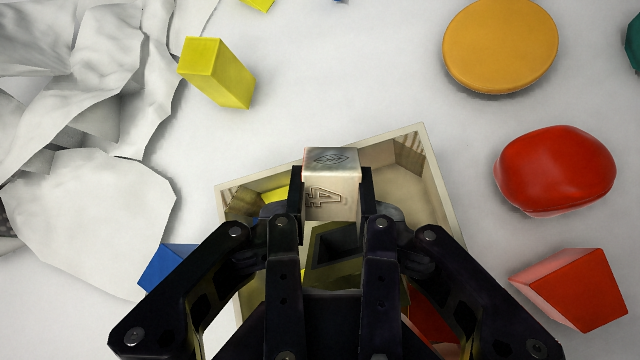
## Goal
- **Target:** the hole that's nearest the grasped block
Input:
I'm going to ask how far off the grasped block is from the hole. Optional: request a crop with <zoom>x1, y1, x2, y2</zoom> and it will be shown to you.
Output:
<zoom>260, 100, 440, 280</zoom>
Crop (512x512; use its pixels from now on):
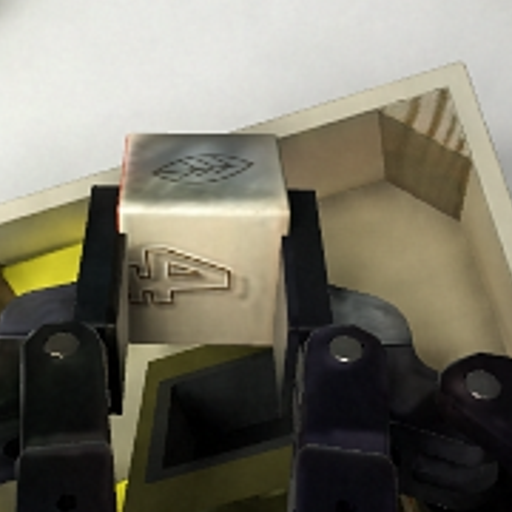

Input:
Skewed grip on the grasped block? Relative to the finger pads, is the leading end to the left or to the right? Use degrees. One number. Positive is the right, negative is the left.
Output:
0

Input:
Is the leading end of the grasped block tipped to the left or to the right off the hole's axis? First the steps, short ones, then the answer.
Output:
Leading end at x=199, y=300
20 mm back along its center line: x=201, y=213
If it were straight, that would be at x=164, y=210
The difference has a component of 33.0 px to the right
At about 5.27 px/mm, that's 33.0 / 5.27 = 6.3 mm
Its back end leans asin(6.3 / 20) = 18° that way, so its leading end points to the left
Answer: Left

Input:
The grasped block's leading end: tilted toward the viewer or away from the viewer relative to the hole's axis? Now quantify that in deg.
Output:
Away, 15°

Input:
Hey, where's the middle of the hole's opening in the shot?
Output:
x=240, y=403

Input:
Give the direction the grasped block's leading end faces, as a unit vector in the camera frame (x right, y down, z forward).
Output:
[0.00, 0.85, 0.52]

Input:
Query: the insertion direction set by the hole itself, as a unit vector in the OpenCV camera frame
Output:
[0.35, 0.89, 0.31]

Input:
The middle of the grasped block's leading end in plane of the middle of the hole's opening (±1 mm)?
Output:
No

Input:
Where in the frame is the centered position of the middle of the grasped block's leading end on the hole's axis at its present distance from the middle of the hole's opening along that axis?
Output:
x=198, y=297

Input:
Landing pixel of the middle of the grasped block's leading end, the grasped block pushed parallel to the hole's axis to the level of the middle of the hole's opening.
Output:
x=240, y=407
